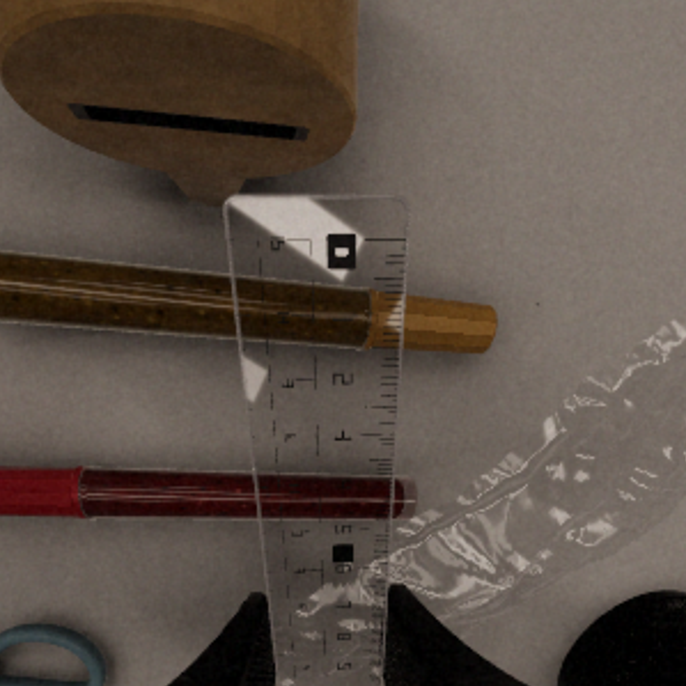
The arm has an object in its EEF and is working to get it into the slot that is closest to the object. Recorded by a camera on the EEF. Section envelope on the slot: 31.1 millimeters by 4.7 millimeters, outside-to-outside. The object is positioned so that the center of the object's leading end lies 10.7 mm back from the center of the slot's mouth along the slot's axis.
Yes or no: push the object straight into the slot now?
No. Tilt the object's tail end 5° toward the viewer, pivoting on its leading end. Twist it 7° clockwise, as seen from its tail end. Shift the object 17.7 mm to the left and 11.2 mm away from the viewer. Then slide it straight in.
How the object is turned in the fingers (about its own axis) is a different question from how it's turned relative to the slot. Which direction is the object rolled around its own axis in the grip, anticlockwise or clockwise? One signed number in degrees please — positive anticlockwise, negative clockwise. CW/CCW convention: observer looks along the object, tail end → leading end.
0
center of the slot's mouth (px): (195, 123)
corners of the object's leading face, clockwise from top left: (223, 193), (409, 194), (407, 196), (225, 195)
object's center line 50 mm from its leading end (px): (325, 504)
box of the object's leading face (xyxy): [223, 193, 409, 196]
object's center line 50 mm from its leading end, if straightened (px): (320, 512)
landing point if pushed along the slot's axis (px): (316, 97)
